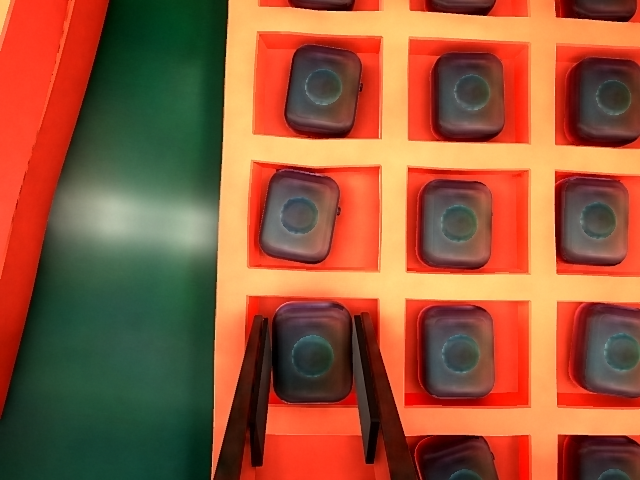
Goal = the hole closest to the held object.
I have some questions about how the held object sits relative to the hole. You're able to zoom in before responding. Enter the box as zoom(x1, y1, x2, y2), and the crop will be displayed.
zoom(210, 190, 460, 440)
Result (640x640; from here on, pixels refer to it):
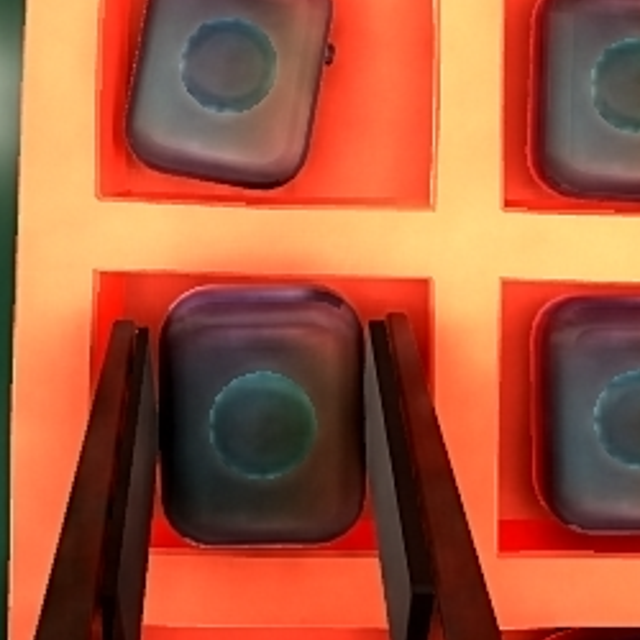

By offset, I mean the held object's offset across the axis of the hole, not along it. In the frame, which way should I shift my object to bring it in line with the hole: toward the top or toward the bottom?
bottom

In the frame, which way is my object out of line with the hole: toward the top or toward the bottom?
top

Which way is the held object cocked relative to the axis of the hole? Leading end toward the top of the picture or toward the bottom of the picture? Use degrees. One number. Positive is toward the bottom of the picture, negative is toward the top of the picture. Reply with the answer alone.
-4

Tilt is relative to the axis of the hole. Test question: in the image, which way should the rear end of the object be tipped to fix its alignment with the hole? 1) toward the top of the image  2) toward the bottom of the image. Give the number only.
1
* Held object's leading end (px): (262, 404)
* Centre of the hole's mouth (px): (263, 413)
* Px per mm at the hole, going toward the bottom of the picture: 5.1
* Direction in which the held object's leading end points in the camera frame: [-0.02, -0.02, 1.00]

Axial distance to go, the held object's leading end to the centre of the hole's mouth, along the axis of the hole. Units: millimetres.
Hard to tell when looking along the axis: roughly 0 to 20 mm. A side view would help.
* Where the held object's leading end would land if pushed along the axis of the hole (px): (262, 401)
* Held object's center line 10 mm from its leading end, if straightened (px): (263, 417)
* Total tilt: 4 degrees
